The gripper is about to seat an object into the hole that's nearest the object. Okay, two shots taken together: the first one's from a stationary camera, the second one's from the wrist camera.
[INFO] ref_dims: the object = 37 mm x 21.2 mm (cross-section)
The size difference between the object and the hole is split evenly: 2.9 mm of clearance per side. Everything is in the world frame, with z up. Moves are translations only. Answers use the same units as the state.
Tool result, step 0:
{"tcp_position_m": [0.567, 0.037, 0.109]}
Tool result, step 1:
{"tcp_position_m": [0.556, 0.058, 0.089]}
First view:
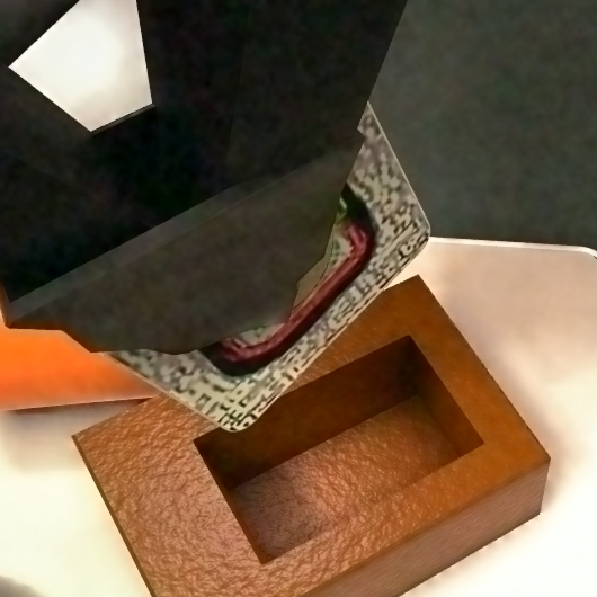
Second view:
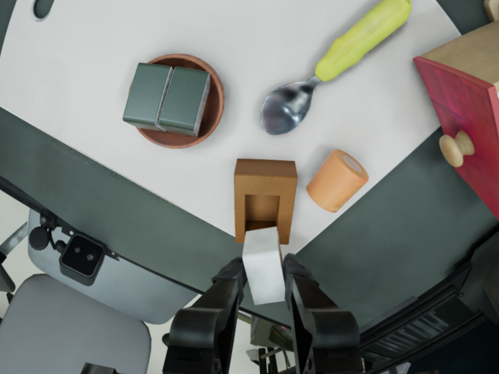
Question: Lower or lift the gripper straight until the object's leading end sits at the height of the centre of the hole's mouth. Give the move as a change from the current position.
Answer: [0.000, 0.000, -0.038]

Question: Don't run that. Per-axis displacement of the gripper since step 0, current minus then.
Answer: [-0.011, 0.021, -0.020]

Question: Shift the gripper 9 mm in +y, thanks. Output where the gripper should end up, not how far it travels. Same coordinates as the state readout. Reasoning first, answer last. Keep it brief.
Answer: Now at [0.556, 0.058, 0.089]
Move by [0.000, 0.009, 0.000]
x: 0.556 + 0.000 = 0.556
y: 0.058 + 0.009 = 0.067
z: 0.089 + 0.000 = 0.089
Final answer: [0.556, 0.067, 0.089]
